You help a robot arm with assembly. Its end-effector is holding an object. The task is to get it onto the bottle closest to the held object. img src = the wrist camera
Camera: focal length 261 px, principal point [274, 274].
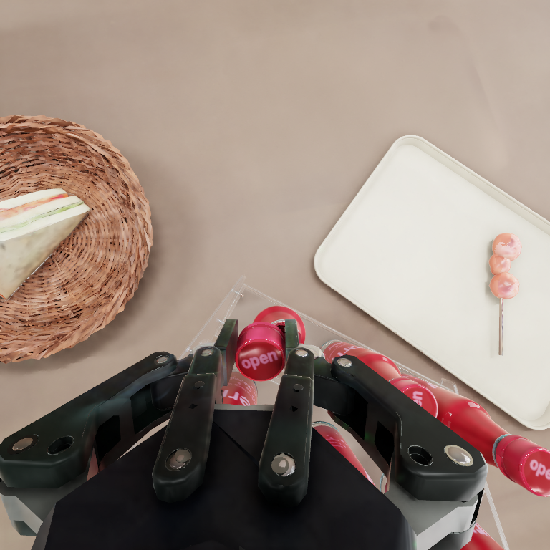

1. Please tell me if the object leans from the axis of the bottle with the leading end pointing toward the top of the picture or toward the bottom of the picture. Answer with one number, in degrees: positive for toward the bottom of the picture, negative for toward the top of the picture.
-26

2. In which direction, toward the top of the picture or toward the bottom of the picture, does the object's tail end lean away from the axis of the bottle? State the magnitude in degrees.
Down, 26°

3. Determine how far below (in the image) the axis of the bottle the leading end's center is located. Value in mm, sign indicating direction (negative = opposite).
0.5

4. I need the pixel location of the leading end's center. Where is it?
[261, 343]

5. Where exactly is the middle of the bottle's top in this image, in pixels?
[283, 340]

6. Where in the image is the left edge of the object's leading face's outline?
[237, 342]

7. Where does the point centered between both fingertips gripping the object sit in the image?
[262, 335]

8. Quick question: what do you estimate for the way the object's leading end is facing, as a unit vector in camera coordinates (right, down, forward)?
[0.01, -0.30, 0.95]

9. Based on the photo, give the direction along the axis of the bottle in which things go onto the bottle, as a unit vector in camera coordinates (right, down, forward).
[-0.05, 0.15, 0.99]

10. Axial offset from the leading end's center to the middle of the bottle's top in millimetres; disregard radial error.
Can't tell exactly when looking along the axis: about 2 to 20 mm. A look from the side would help.

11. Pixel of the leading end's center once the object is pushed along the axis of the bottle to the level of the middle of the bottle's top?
[261, 341]
